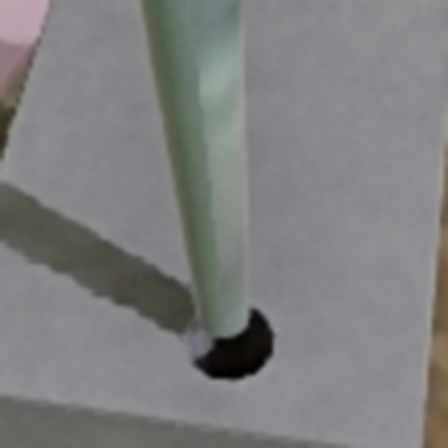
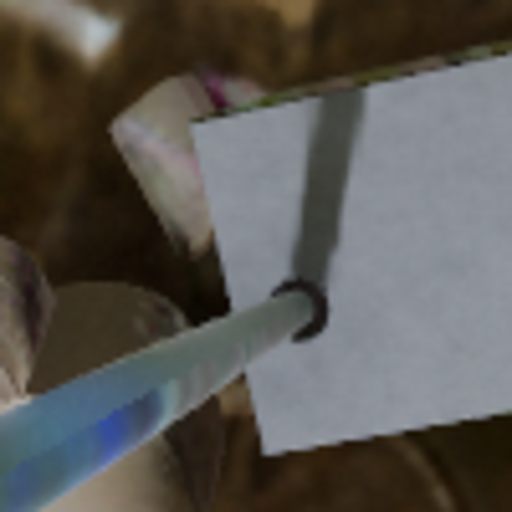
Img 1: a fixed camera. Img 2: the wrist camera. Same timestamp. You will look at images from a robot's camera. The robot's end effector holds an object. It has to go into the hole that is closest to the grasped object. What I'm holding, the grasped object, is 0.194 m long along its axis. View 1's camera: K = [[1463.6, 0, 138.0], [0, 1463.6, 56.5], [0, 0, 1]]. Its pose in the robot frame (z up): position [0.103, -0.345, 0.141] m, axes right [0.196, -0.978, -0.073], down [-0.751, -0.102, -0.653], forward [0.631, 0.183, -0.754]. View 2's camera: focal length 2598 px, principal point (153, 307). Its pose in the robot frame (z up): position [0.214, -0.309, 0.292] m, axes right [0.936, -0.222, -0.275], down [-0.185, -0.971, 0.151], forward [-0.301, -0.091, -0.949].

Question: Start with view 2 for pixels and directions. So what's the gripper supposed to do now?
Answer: It's lined up and straight, so push it straight in.
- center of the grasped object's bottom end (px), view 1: (223, 314)
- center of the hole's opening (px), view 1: (229, 339)
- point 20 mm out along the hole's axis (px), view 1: (219, 163)
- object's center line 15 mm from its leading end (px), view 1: (211, 181)
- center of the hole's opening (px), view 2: (298, 310)
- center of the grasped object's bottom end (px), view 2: (296, 308)
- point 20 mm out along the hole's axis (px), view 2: (247, 344)
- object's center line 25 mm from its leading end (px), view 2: (231, 347)
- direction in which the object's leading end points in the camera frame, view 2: [0.27, -0.13, 0.95]
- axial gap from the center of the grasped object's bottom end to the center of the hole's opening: 2.4 mm
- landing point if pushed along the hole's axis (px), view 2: (301, 305)
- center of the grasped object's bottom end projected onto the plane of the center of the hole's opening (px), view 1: (224, 333)
